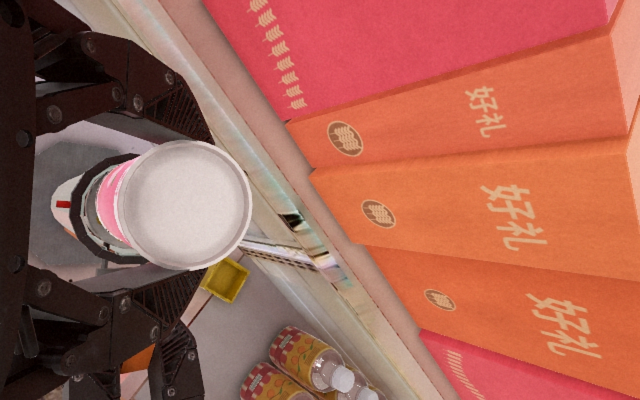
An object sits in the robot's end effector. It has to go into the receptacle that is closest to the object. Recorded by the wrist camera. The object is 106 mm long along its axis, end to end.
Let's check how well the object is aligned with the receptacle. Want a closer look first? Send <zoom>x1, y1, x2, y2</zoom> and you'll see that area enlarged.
<zoom>40, 90, 290, 340</zoom>
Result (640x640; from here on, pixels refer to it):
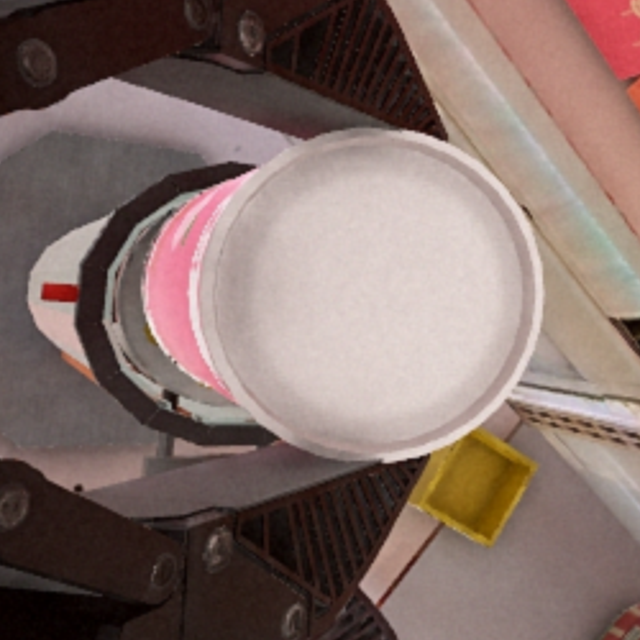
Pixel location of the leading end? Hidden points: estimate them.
[271, 287]
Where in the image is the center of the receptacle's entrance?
[248, 305]
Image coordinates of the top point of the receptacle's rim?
[248, 185]
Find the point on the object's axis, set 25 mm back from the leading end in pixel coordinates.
[291, 288]
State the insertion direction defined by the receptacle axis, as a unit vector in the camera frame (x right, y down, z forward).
[-0.64, 0.00, 0.77]
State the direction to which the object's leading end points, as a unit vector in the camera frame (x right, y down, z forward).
[-0.60, -0.01, 0.80]
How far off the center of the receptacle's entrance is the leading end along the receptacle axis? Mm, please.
Can't tell exactly when looking along the axis: roughly 0 to 19 mm. A look from the side would help.
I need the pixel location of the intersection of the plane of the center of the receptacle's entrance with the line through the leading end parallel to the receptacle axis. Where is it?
[267, 287]
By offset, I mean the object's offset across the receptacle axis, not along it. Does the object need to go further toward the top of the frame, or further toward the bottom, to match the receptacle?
Further toward the bottom
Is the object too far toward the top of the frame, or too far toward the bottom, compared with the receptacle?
Too far toward the top
